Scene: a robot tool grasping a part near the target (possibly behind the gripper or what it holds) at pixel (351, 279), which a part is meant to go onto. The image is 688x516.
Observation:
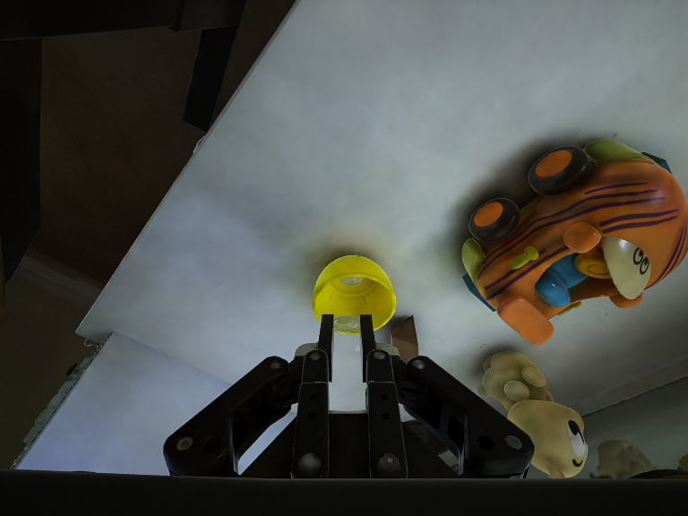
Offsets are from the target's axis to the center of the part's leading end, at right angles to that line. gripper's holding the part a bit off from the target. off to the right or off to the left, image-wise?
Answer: to the left
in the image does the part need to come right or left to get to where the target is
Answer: right
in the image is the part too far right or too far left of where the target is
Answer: too far left
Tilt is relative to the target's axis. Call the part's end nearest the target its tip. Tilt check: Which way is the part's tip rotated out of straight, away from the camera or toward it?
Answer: The tip is rotated 25° toward the camera.
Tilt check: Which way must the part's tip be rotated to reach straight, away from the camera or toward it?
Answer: The tip must be rotated 25° away from the camera.
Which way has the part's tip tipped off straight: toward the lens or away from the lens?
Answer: Toward the lens, by 25°.
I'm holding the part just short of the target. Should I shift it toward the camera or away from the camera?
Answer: I should shift it away from the camera.
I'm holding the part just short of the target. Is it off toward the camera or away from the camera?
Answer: It's off toward the camera.
